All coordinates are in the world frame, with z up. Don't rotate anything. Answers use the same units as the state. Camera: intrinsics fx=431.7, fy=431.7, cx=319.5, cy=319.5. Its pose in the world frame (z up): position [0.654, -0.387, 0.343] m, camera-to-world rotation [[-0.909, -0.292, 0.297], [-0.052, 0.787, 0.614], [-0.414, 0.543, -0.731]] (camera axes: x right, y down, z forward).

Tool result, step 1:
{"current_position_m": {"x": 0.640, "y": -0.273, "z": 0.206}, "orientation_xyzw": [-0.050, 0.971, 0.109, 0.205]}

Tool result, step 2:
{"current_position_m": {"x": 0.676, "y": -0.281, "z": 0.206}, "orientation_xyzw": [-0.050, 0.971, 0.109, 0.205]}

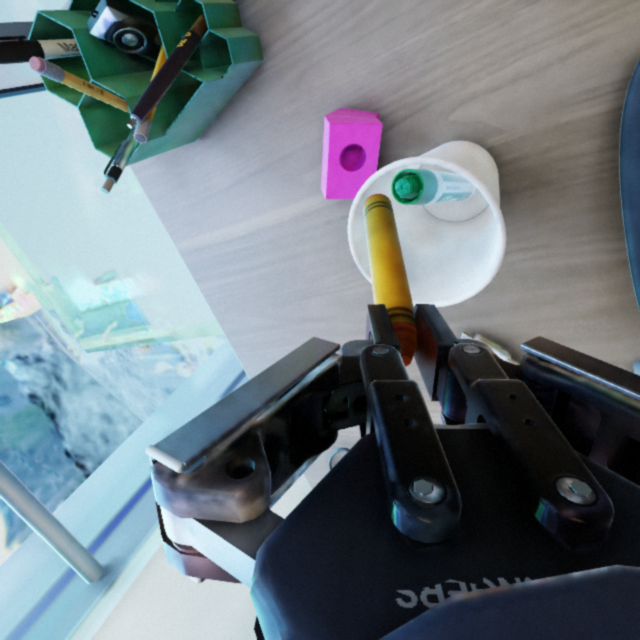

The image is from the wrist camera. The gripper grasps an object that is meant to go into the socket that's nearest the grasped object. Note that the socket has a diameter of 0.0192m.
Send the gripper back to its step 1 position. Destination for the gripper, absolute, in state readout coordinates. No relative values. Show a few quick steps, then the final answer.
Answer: Now at {"x": 0.676, "y": -0.281, "z": 0.206}
Move by {"x": -0.036, "y": 0.008, "z": 0.000}
x: 0.676 - 0.036 = 0.640
y: -0.281 + 0.008 = -0.273
z: 0.206 + 0.000 = 0.206
Answer: {"x": 0.640, "y": -0.273, "z": 0.206}
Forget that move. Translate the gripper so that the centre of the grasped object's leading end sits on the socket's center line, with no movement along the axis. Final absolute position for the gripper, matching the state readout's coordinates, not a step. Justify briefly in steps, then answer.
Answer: Now at {"x": 0.676, "y": -0.281, "z": 0.206}
Move by {"x": -0.003, "y": -0.001, "z": -0.002}
x: 0.676 - 0.003 = 0.673
y: -0.281 - 0.001 = -0.282
z: 0.206 - 0.002 = 0.204
Answer: {"x": 0.673, "y": -0.282, "z": 0.204}
